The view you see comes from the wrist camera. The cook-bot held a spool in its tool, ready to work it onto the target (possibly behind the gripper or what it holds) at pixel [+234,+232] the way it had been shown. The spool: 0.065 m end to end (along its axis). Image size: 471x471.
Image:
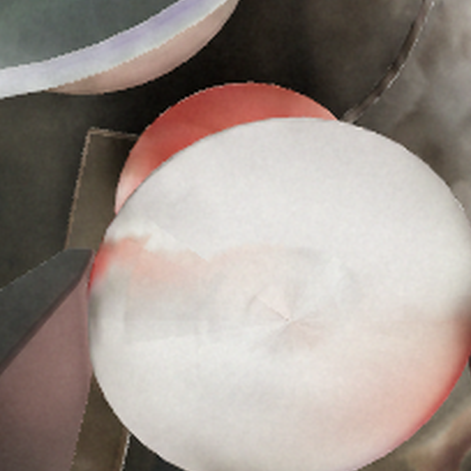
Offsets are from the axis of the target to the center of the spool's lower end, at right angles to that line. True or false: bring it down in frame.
True
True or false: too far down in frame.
False
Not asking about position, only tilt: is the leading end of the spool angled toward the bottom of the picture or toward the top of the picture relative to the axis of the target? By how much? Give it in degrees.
5° up
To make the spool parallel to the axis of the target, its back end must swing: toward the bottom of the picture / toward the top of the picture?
up
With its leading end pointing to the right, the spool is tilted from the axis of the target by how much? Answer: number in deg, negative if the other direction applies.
1
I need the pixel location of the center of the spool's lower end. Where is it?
(243, 208)
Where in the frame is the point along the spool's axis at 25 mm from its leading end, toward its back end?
(255, 240)
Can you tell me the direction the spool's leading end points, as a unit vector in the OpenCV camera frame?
[-0.06, -0.26, 0.96]
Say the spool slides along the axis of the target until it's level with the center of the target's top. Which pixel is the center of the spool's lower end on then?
(240, 203)
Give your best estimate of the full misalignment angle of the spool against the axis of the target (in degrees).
5
